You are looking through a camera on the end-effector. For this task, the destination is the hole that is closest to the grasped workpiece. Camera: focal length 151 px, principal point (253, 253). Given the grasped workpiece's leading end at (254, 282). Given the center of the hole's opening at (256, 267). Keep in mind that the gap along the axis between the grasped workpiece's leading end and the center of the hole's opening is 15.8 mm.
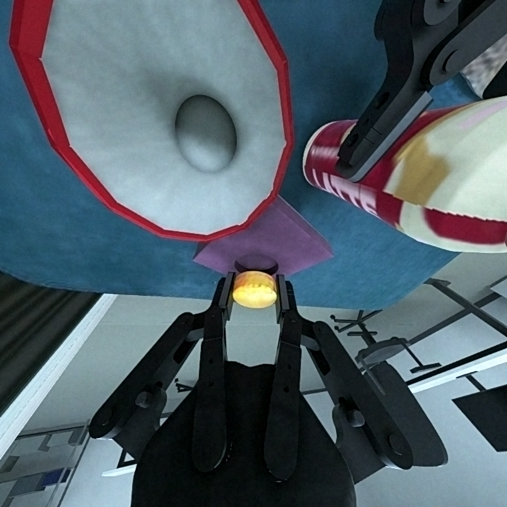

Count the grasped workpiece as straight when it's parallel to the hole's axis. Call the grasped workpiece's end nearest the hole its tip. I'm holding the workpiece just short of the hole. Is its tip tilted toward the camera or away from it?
Away from the camera.

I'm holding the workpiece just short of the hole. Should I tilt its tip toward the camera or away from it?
Toward the camera.

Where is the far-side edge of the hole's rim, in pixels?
(255, 277)

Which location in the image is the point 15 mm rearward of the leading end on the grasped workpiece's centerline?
(254, 296)

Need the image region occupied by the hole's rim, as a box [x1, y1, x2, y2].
[234, 253, 278, 277]

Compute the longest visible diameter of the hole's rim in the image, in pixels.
45 px

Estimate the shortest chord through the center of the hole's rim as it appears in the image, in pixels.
24 px

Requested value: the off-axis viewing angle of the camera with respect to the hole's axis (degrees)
58 degrees

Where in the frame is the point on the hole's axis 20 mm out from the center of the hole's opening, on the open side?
(254, 285)

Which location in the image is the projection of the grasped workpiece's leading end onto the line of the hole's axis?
(255, 281)

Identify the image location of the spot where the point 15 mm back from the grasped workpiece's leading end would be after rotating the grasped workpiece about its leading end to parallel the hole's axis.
(253, 298)

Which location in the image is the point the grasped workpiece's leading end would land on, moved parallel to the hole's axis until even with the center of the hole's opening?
(255, 268)

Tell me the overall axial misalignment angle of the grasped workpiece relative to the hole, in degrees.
10 degrees
